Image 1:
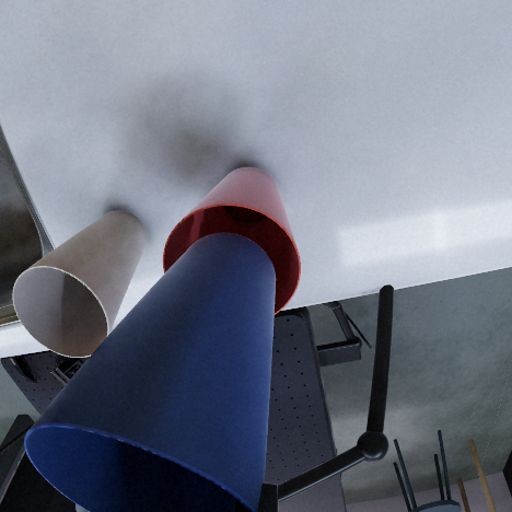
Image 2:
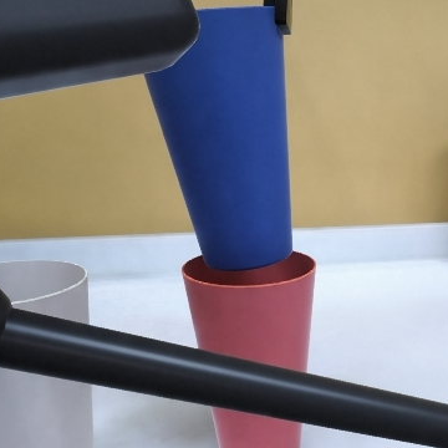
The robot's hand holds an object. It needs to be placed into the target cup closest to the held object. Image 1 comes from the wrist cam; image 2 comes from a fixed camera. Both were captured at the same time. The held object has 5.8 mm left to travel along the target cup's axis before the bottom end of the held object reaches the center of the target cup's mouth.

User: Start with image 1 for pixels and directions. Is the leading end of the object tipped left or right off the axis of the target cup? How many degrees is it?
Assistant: right, 5.5°
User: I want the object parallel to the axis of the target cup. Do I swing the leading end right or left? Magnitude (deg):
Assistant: left, 5.5°
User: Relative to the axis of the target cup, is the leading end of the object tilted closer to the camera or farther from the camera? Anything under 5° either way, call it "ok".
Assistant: ok
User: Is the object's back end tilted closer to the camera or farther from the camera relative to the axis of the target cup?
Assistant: farther
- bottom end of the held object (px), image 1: (229, 273)
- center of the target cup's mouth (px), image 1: (230, 269)
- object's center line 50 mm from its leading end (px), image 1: (208, 322)
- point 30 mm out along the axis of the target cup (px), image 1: (224, 295)
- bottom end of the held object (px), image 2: (249, 257)
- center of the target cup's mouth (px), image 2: (250, 265)
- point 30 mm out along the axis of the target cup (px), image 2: (247, 223)
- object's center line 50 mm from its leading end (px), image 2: (236, 185)
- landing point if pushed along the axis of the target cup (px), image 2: (250, 265)
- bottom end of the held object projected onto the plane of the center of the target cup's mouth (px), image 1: (230, 269)
